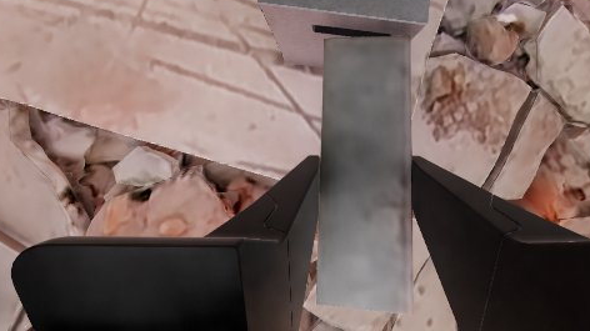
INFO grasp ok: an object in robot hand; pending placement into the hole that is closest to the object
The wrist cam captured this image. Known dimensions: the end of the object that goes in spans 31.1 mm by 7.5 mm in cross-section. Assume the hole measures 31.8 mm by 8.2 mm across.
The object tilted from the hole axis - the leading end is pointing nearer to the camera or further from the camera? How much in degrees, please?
6 degrees nearer

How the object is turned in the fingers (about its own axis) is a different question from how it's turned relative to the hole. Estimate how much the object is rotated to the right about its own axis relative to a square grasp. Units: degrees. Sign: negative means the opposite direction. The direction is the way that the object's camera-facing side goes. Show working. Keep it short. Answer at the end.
Across its leading end, its midline runs from (325, 39) to (410, 36)
Square in the fingers, that would run from (324, 37) to (409, 38)
So it's rolled about 10° to the left
Answer: -10

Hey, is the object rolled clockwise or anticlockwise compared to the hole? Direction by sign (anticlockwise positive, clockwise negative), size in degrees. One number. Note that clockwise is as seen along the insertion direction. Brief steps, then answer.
Across its leading end, its midline runs from (325, 39) to (410, 36)
Matched to the hole, that would run from (324, 37) to (408, 38)
So it's rolled about 11° anticlockwise
Answer: +11

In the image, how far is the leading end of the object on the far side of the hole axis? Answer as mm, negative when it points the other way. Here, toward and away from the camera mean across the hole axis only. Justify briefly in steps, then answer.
Leading end at (366, 37), hole at (353, 33)
Gap along the axis ≈ 2.8 mm
Pushed straight in, it lands at (367, 30)
Its miss has a component of 4.2 px nearer to the camera
Scale that way ≈ 0.97 px/mm
Offset = 4.2 / 0.97 = 4.3 mm
Answer: -4.3

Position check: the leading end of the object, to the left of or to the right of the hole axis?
Right

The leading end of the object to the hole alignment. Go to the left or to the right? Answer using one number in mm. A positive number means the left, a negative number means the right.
+5.2
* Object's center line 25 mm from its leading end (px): (366, 106)
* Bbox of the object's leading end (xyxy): [323, 33, 410, 41]
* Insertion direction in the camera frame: [0.12, -0.99, 0.10]
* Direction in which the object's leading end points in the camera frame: [0.01, -1.00, 0.00]
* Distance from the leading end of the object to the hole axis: 6.8 mm
